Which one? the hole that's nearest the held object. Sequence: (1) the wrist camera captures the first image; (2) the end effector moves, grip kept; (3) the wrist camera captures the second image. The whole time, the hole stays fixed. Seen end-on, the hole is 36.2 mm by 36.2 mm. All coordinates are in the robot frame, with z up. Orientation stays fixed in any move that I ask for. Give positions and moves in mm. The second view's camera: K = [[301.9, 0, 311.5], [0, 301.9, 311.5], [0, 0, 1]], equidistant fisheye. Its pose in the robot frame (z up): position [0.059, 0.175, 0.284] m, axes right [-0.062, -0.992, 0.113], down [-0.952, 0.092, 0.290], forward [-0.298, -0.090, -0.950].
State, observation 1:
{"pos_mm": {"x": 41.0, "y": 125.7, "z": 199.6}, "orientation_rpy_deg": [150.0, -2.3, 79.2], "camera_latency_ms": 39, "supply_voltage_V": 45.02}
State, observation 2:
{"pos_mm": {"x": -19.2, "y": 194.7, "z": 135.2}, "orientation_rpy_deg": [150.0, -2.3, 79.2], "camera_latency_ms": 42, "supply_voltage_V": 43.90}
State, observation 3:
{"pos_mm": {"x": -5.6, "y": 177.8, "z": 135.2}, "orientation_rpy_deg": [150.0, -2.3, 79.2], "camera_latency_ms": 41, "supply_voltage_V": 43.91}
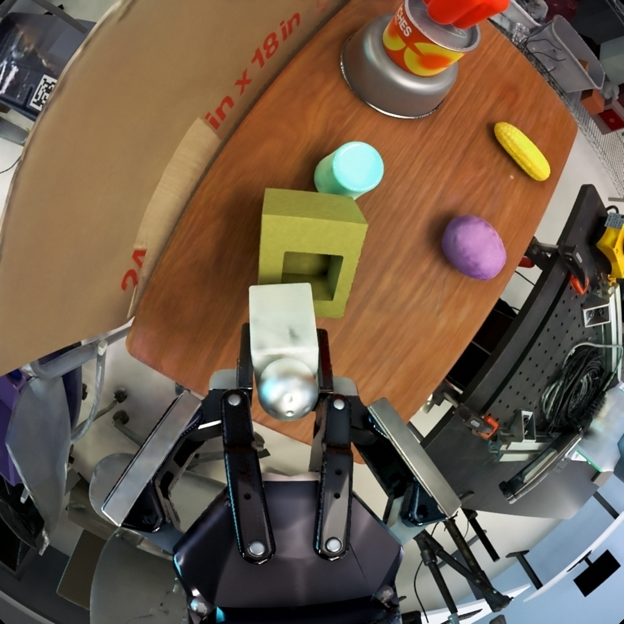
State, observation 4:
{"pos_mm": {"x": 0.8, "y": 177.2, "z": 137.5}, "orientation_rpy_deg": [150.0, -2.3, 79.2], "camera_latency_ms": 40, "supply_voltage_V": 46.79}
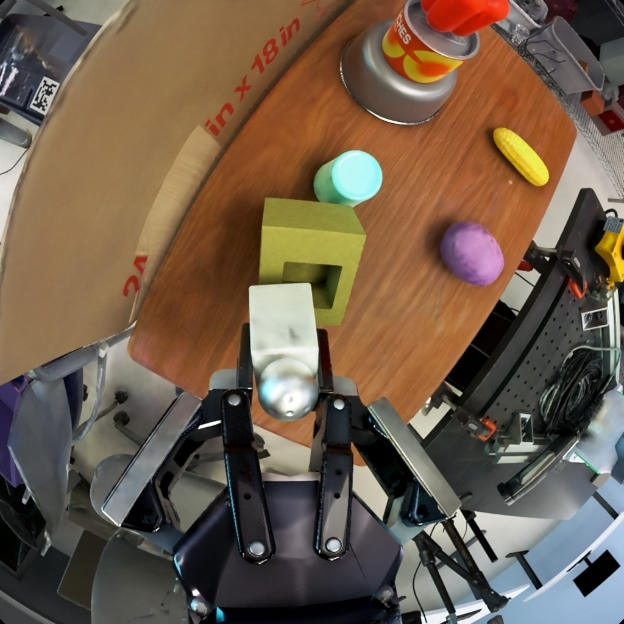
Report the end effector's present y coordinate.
177.2
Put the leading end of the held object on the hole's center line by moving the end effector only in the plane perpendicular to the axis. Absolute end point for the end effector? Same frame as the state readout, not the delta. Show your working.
Now at {"x": 0.8, "y": 177.2, "z": 137.5}
Move by {"x": 1.5, "y": -18.7, "z": 1.5}
x: 0.8 + 1.5 = 2.3
y: 177.2 - 18.7 = 158.5
z: 137.5 + 1.5 = 139.0
So: {"x": 2.3, "y": 158.5, "z": 139.0}
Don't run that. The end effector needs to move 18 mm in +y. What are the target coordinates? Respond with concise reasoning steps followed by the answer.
Now at {"x": 0.8, "y": 177.2, "z": 137.5}
Move by {"x": 0.0, "y": 18.0, "z": 0.0}
x: 0.8 + 0.0 = 0.8
y: 177.2 + 18.0 = 195.2
z: 137.5 + 0.0 = 137.5
So: {"x": 0.8, "y": 195.2, "z": 137.5}
